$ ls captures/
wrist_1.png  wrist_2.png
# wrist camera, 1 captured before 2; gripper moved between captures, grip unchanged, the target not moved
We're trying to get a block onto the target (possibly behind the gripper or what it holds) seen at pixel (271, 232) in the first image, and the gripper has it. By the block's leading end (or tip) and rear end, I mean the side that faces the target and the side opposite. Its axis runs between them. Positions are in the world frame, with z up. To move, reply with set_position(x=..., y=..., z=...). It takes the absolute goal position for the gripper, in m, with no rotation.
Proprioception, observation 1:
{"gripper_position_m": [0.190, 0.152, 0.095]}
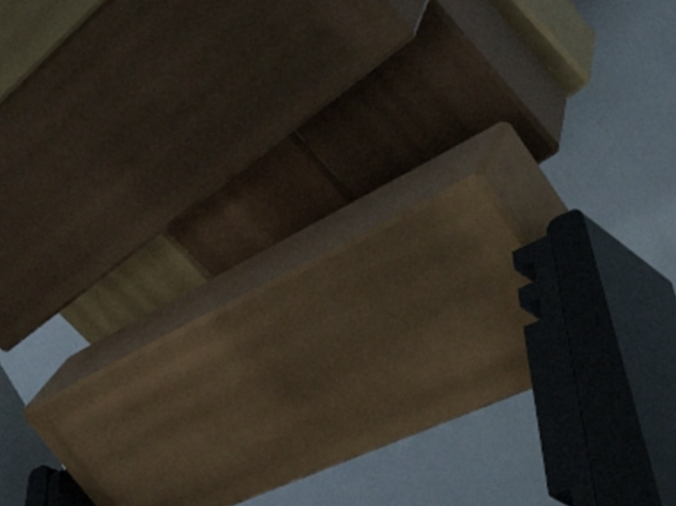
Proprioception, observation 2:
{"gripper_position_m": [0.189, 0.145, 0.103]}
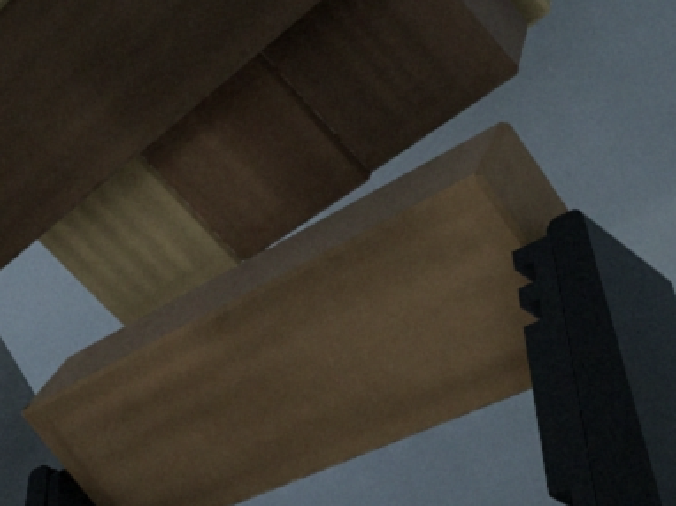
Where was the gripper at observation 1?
[0.190, 0.152, 0.095]
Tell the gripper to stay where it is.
set_position(x=0.189, y=0.145, z=0.103)
